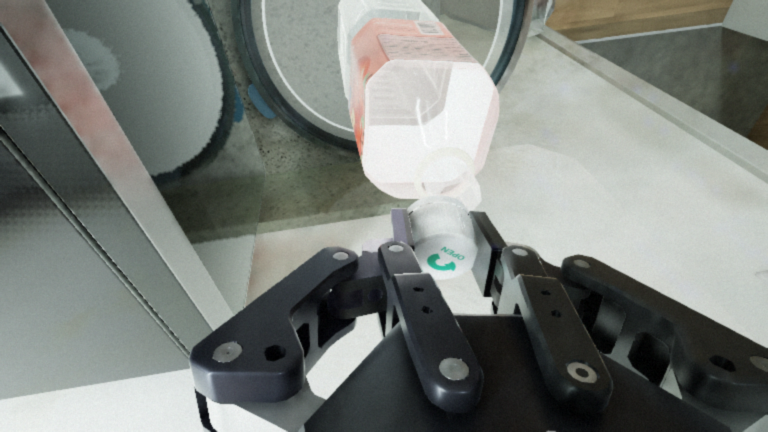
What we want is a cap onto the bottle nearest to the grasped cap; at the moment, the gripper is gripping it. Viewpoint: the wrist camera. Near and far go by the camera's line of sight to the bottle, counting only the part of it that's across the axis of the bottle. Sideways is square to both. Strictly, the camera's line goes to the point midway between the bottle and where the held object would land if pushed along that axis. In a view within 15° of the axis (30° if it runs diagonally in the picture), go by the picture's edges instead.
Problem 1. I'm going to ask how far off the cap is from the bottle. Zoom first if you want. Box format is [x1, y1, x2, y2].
[350, 130, 510, 290]
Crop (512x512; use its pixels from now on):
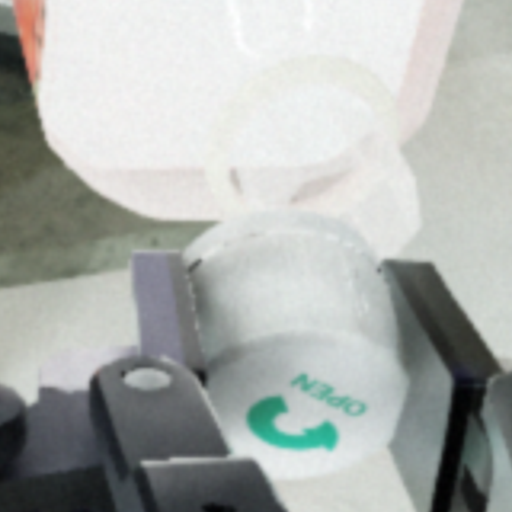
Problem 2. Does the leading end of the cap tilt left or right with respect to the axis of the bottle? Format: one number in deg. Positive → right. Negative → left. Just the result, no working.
8
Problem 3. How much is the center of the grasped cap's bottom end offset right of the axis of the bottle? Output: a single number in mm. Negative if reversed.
-12.8
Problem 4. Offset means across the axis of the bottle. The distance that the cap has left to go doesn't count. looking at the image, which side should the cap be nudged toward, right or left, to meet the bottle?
right
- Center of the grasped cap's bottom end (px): [272, 290]
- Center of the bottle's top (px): [342, 226]
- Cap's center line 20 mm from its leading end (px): [288, 394]
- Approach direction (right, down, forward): [-0.14, -0.65, 0.74]
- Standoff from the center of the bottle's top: 9.6 mm
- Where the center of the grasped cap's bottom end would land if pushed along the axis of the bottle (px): [257, 247]
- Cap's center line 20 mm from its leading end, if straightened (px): [309, 390]
